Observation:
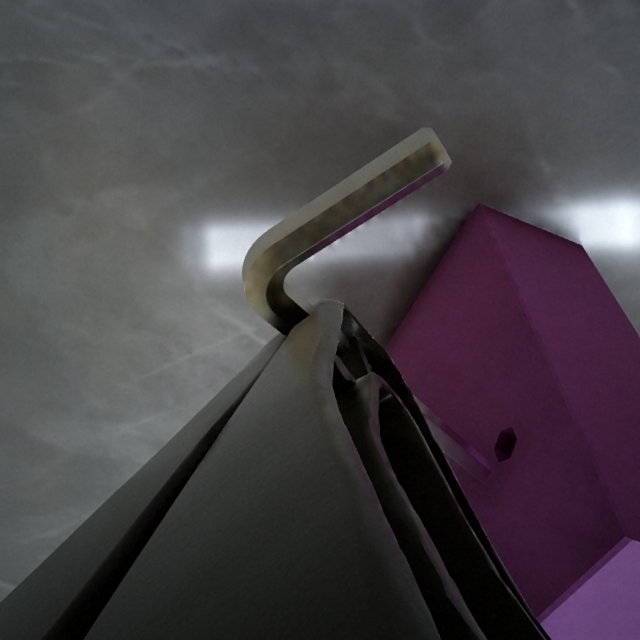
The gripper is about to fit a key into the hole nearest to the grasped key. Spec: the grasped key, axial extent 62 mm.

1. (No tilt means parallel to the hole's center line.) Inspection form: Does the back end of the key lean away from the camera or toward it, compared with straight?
The back end leans 32° toward the camera.

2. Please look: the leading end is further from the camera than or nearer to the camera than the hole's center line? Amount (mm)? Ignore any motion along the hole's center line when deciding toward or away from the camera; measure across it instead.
nearer, 0.8 mm

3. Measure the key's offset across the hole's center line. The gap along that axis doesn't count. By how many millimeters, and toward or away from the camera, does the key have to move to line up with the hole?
0.8 mm away from the camera.

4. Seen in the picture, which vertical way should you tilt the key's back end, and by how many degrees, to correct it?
Down, 13°

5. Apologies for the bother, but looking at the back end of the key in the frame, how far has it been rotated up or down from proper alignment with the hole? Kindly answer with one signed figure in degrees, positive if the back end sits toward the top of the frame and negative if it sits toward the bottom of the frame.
+13°
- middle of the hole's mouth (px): x=505, y=444
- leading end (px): x=478, y=472
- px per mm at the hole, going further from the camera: 3.5
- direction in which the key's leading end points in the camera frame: [0.53, 0.48, 0.70]
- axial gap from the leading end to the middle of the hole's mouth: 3.8 mm
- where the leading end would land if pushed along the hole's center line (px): x=499, y=478
